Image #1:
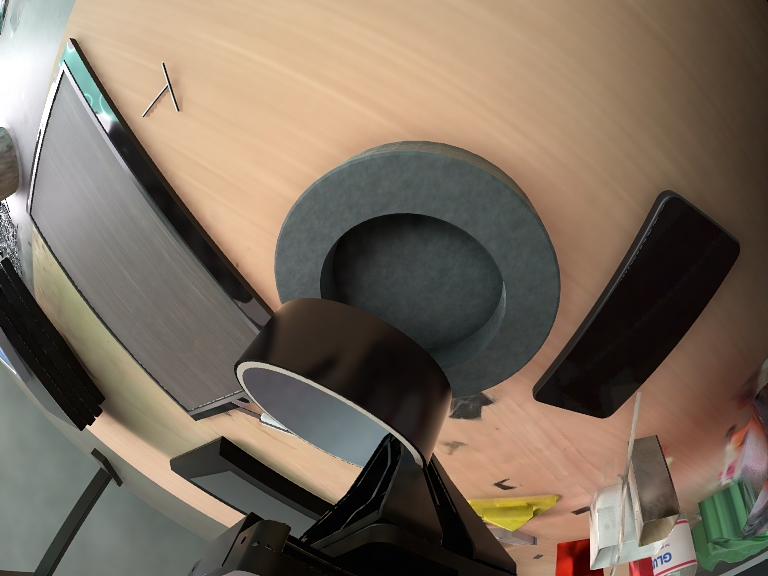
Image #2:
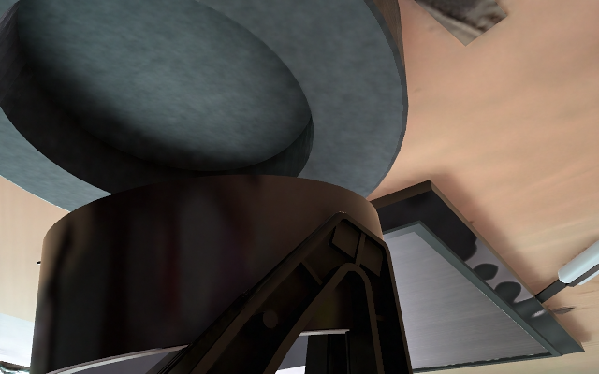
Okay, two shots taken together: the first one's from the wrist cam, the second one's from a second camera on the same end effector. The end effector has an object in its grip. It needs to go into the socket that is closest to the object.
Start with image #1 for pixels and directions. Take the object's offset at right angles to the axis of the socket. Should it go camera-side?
Yes.
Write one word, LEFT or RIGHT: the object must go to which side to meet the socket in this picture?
RIGHT
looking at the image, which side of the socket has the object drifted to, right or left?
left
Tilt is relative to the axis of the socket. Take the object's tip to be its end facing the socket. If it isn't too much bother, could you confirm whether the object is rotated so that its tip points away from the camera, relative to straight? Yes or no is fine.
No
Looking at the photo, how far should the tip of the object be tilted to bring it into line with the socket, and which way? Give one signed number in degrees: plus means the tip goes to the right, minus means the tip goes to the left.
-8°
